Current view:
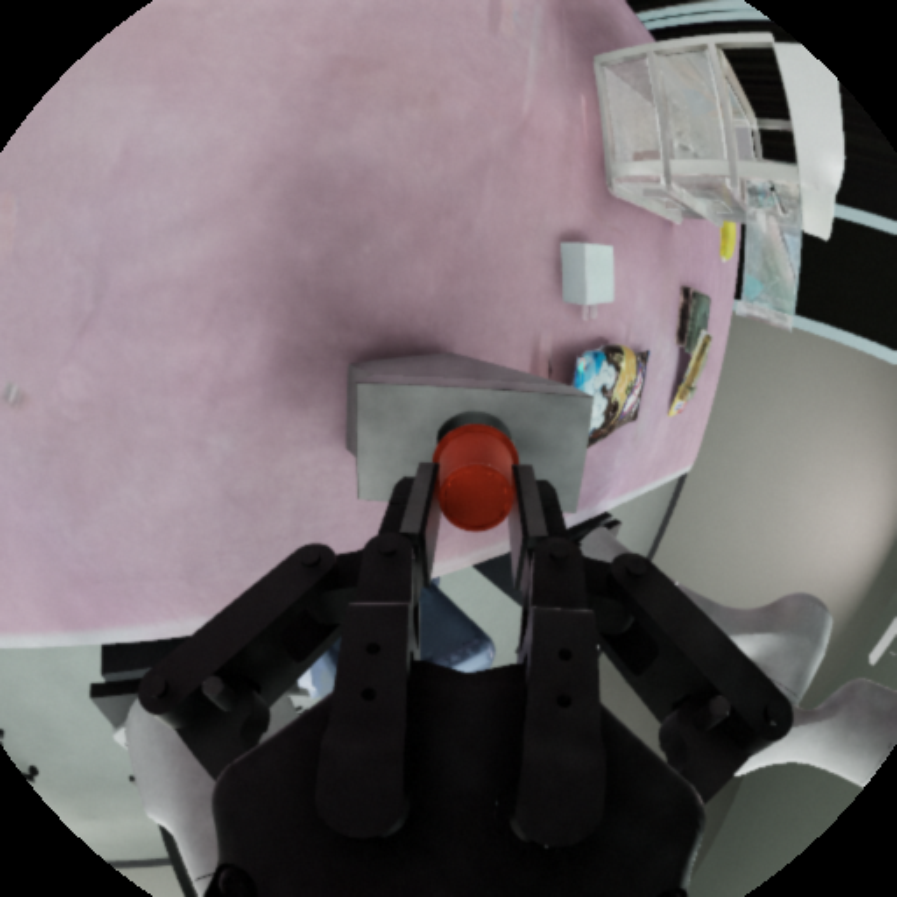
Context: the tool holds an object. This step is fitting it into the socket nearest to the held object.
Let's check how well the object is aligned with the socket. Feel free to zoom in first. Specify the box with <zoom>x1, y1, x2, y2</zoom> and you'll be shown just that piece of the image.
<zoom>370, 360, 550, 540</zoom>
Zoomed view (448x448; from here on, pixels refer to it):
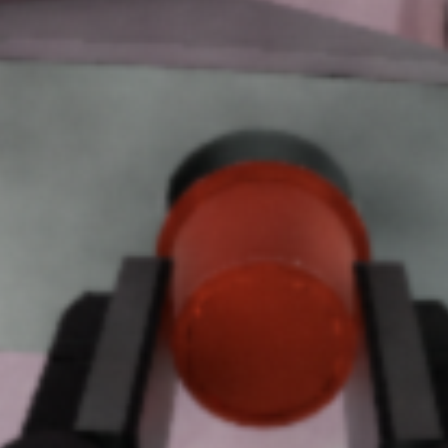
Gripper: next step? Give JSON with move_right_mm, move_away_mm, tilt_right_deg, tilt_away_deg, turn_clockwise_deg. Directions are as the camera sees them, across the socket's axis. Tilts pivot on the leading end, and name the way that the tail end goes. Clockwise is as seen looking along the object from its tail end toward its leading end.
{"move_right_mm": -0.5, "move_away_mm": -0.3, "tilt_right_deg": 0, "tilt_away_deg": -1, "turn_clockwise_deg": 0}
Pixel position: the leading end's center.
[263, 263]
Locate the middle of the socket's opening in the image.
[259, 229]
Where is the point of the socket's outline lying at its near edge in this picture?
[257, 128]
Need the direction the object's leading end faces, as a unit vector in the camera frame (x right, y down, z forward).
[0.07, -0.31, 0.95]
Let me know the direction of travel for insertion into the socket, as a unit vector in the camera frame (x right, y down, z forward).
[0.06, -0.28, 0.96]
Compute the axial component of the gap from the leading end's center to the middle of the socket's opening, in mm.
15.9
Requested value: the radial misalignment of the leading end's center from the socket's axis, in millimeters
0.6
